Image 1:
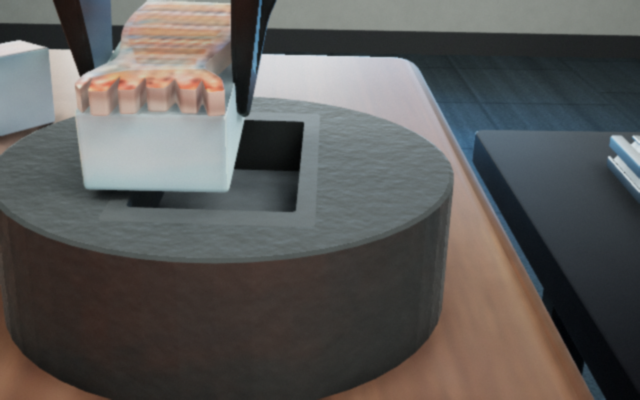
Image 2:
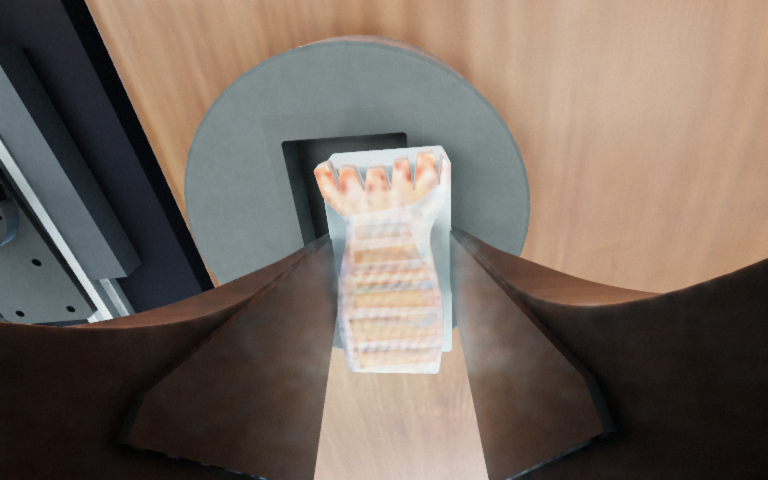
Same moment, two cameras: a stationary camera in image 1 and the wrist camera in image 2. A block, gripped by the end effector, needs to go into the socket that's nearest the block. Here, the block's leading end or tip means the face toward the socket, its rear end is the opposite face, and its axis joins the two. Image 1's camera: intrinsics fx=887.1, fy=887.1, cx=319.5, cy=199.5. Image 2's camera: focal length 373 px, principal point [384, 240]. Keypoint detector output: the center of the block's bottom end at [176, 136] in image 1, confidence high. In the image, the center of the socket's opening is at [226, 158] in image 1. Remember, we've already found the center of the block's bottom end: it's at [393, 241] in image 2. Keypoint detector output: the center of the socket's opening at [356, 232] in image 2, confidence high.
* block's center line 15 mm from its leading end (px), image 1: [173, 87]
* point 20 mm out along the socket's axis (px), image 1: [225, 90]
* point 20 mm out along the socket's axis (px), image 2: [350, 262]
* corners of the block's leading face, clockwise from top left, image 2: [331, 152], [442, 144], [445, 314], [354, 318]
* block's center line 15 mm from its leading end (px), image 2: [393, 260]
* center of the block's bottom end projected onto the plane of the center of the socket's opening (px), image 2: [393, 233]
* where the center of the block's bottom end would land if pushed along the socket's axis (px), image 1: [177, 155]

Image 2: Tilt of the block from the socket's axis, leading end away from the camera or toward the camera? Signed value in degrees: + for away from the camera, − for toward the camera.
6

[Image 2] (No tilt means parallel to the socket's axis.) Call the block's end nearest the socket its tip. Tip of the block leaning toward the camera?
No

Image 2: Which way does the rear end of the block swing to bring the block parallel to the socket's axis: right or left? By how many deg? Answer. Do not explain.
1° right

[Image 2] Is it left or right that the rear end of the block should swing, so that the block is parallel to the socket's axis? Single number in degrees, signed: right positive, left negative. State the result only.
1

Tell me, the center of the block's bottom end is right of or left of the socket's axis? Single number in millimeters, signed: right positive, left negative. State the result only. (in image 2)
14.3

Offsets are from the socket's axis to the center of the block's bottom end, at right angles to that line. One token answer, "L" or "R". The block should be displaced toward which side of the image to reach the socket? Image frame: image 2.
L

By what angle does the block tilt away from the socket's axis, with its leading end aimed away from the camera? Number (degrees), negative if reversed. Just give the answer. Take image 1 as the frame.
6

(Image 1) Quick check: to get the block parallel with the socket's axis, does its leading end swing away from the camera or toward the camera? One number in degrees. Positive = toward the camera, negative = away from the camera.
6
